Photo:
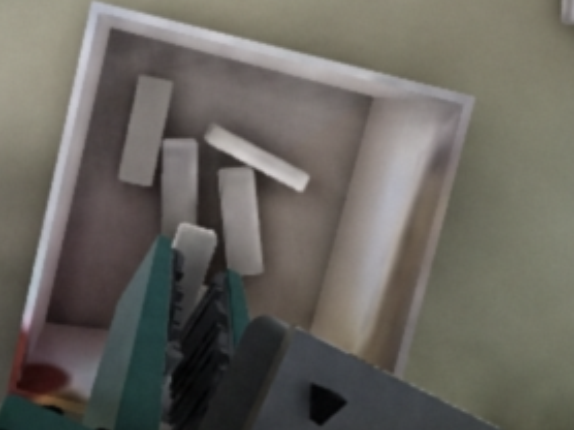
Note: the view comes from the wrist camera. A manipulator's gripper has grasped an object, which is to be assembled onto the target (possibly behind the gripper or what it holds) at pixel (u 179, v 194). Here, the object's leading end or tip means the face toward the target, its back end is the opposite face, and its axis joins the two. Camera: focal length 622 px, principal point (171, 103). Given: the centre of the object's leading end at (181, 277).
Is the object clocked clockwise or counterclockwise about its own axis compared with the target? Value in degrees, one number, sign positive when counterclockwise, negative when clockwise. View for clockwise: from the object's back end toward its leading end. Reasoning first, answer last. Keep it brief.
Across its leading end, its midline runs from (163, 272) to (198, 282)
Matched to the target, that would run from (162, 277) to (199, 277)
So it's rolled about 16° clockwise
Answer: -16
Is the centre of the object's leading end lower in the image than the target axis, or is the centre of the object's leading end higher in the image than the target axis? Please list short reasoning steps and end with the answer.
Leading end at (181, 277), target at (179, 194)
Gap along the axis ≈ 12.8 mm
Pushed straight on, it lands at (179, 263)
Its miss has a component of 69.1 px down in the image
Scale that way ≈ 3.3 px/mm
Offset = 69.1 / 3.3 = 20.9 mm
Answer: lower
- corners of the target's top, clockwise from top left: (162, 140), (198, 140), (197, 248), (161, 248)
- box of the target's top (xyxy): [161, 140, 198, 248]
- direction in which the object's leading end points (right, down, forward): [-0.03, -0.21, 0.98]
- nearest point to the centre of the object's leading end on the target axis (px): (182, 203)
